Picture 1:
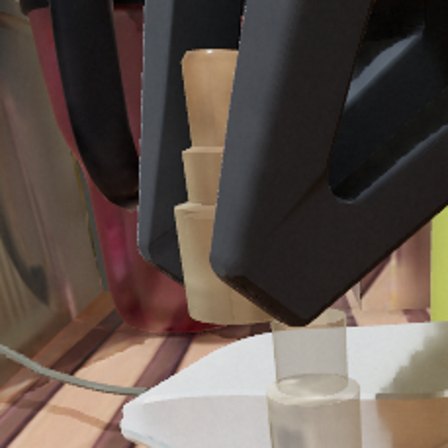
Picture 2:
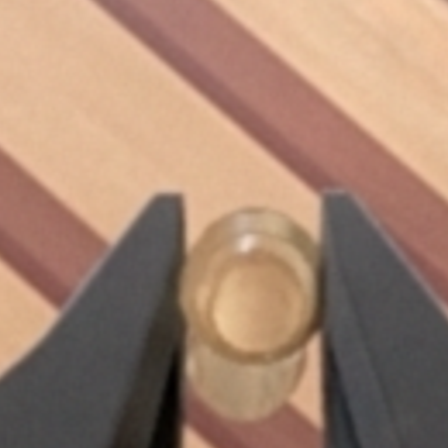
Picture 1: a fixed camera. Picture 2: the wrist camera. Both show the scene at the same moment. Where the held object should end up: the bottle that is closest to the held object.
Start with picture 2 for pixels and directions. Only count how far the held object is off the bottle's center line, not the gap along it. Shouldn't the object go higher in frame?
No
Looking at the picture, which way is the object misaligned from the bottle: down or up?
Up
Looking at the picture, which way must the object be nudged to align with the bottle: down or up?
Down
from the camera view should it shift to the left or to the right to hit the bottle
to the left
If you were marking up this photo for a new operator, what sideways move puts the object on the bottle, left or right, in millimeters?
Left, 1.0 mm
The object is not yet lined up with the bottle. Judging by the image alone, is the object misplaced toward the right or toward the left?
Toward the right
